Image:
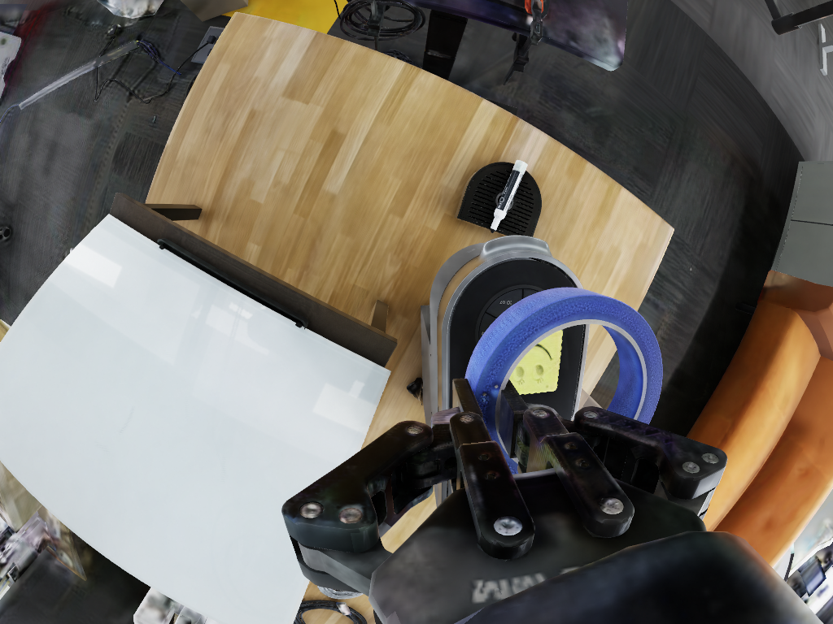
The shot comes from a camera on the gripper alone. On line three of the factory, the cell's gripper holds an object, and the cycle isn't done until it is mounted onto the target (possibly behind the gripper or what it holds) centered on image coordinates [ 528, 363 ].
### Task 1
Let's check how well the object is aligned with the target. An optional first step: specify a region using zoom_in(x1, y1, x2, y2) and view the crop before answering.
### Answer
zoom_in(400, 240, 700, 540)
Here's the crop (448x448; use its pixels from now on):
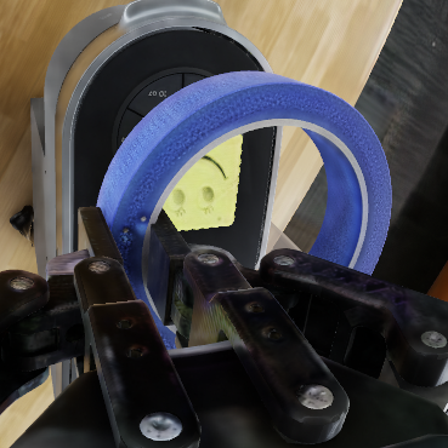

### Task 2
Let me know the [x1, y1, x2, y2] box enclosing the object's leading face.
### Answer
[94, 71, 355, 336]

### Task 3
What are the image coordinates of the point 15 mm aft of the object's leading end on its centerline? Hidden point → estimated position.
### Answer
(253,233)

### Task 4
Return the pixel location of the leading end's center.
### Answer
(236,215)

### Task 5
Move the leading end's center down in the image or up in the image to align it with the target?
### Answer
Down

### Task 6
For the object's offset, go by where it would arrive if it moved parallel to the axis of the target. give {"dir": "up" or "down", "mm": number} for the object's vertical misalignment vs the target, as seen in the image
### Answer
{"dir": "up", "mm": 16}

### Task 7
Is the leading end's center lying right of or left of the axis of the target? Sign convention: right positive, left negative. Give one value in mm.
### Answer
-8

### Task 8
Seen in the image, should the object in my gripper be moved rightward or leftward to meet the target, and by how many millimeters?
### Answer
Rightward, 8 mm

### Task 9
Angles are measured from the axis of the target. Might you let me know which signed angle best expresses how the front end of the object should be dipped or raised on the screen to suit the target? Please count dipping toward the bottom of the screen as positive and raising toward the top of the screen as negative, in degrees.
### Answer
-3°

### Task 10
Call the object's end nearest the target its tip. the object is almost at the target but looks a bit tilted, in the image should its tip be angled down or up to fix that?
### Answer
its tip should be angled up.

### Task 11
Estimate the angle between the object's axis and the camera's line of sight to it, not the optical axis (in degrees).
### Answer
33

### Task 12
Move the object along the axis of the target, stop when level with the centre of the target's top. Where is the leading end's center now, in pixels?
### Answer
(178,153)

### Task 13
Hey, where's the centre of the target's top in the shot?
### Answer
(191,185)

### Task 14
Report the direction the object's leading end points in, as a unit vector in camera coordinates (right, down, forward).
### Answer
[-0.02, -0.20, 0.98]
